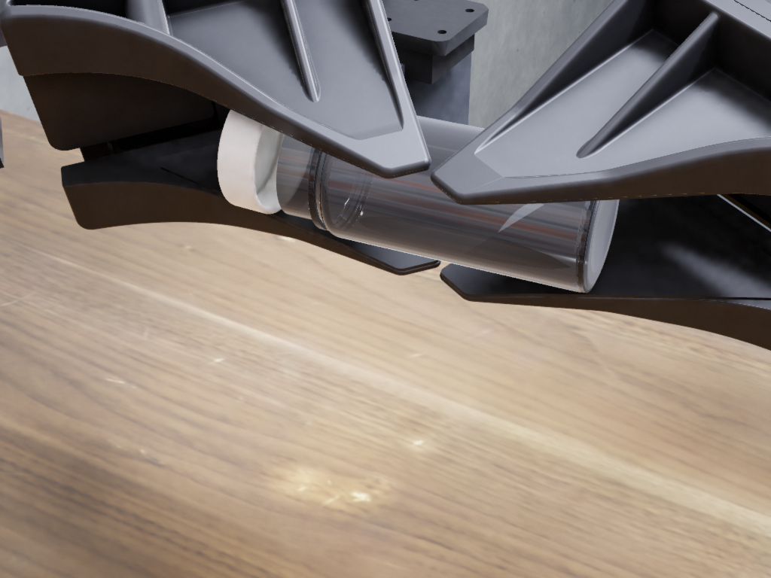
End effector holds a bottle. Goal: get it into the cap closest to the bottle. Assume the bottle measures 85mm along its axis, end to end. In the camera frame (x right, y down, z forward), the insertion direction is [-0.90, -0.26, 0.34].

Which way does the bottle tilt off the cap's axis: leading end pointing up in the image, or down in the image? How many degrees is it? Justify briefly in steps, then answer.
Leading end at x=300, y=160
50 mm back along its center line: x=473, y=197
If it were straight, that would be at x=469, y=203
The difference has a component of 6.8 px up in the image
At about 3.83 px/mm, that's 6.8 / 3.83 = 1.8 mm
Its rear end leans asin(1.8 / 50) = 2° that way, so its leading end points down in the image
Answer: down, 2 degrees
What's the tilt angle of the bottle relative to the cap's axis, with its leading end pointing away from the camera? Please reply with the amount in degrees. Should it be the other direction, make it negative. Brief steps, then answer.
If it were straight, the bottle would be seen about 65° from end-on
It's seen about 67° from end-on
Its rear end leans 67 - 65 = 2° away from the camera, so its leading end points towards the camera
Answer: -2
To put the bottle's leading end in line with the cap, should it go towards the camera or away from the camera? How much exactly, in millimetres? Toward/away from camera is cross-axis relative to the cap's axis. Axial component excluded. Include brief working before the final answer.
Leading end at x=300, y=160, cap at x=283, y=152
Gap along the axis ≈ 6.2 mm
Pushed straight in, it lands at x=280, y=155
Its miss has a component of 2.4 px towards the camera
Scale that way ≈ 1.57 px/mm
Offset = 2.4 / 1.57 = 1.5 mm
Answer: away, 1.5 mm
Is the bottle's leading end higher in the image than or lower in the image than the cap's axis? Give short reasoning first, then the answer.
Leading end at x=300, y=160, cap at x=283, y=152
Gap along the axis ≈ 6.2 mm
Pushed straight in, it lands at x=280, y=155
Its miss has a component of 4.3 px down in the image
Scale that way ≈ 3.63 px/mm
Offset = 4.3 / 3.63 = 1.2 mm
Answer: lower
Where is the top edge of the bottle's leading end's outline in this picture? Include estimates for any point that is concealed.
x=311, y=106
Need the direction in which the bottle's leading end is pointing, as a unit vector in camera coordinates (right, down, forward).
[-0.93, -0.22, 0.31]
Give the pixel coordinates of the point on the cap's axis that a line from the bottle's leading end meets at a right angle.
x=303, y=157
